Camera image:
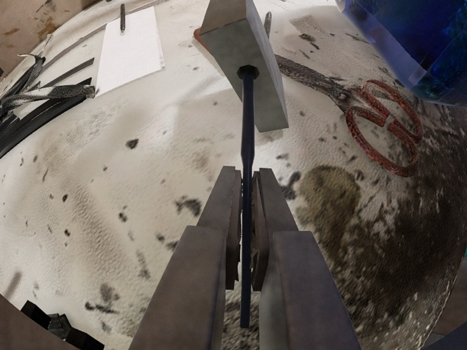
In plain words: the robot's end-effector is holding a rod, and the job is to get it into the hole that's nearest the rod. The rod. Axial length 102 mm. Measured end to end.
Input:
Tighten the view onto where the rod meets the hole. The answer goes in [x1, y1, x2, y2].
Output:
[200, 40, 300, 140]
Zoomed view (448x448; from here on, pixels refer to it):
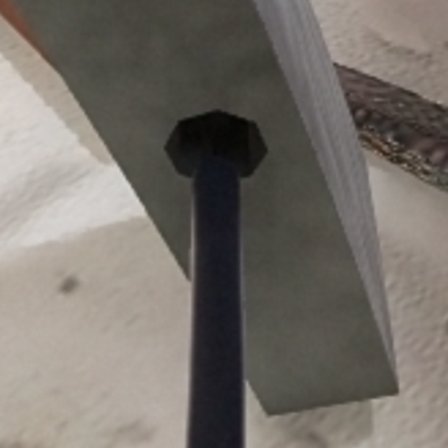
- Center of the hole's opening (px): [216, 148]
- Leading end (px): [216, 174]
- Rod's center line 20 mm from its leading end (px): [217, 293]
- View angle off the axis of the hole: 41°
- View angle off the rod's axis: 35°
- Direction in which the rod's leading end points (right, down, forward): [0.04, -0.88, 0.48]
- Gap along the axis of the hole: 2.4 mm
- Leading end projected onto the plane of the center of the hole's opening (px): [215, 160]
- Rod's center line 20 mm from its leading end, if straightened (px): [218, 311]
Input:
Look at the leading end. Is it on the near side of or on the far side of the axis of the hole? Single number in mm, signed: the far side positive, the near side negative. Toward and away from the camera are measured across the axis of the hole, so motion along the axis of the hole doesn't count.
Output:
1.7
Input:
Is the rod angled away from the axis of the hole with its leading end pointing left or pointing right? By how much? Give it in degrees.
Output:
0°
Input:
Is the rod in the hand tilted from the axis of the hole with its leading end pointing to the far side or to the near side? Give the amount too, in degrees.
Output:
7° to the far side
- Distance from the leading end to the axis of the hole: 1.7 mm
